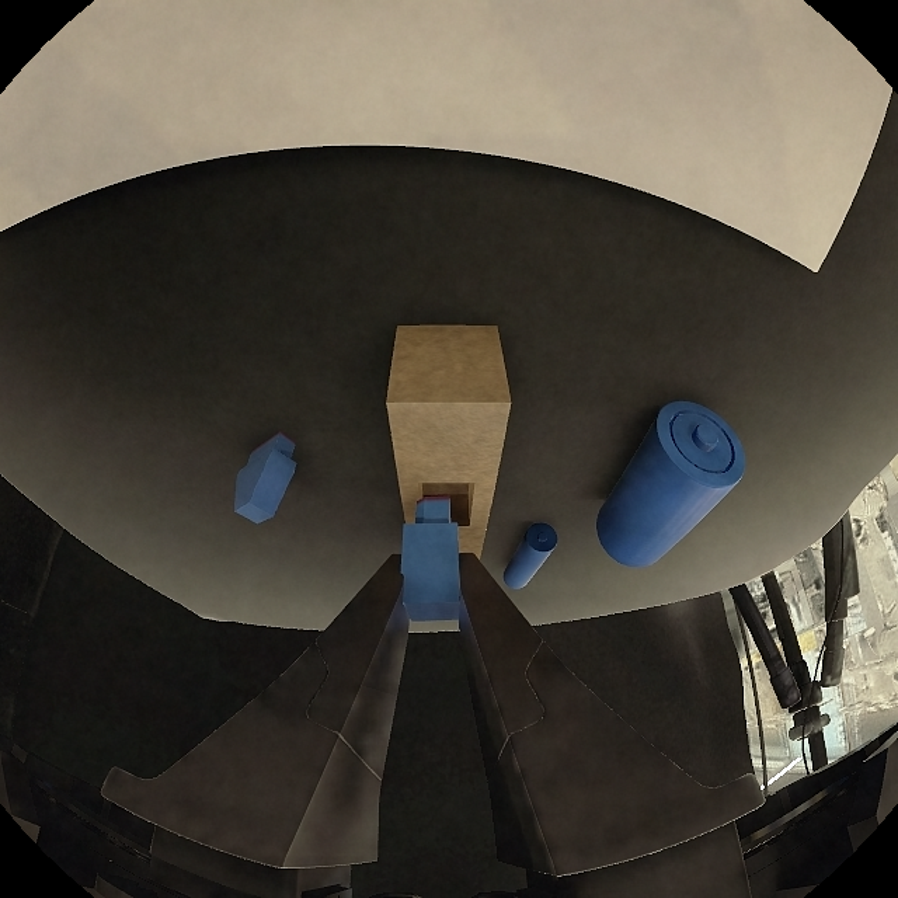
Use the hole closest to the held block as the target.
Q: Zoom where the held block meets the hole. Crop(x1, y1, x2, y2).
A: crop(320, 450, 510, 640)
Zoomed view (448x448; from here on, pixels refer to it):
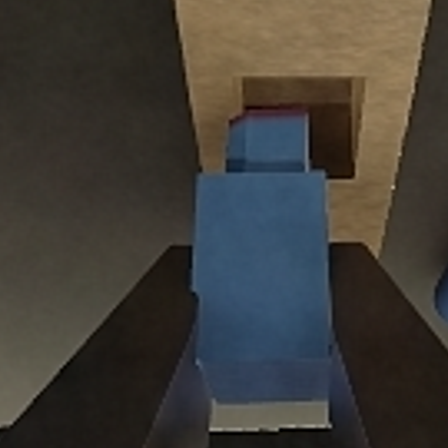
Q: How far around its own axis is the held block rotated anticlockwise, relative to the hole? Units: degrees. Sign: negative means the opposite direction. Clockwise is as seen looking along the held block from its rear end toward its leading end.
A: 3
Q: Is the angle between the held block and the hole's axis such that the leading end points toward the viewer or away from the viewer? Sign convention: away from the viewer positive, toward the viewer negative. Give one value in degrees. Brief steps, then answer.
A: If it were straight, the held block would be seen about 61° from end-on
It's seen about 63° from end-on
Its rear end leans 63 - 61 = 2° away from the viewer, so its leading end points toward the viewer
So: -2
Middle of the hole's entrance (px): (298, 133)
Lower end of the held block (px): (271, 144)
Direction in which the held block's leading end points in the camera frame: [-0.01, -0.81, 0.58]
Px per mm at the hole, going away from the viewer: 4.5
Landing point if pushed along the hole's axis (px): (271, 130)
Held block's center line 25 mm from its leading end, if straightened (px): (270, 363)
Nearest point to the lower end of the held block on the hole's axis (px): (298, 147)
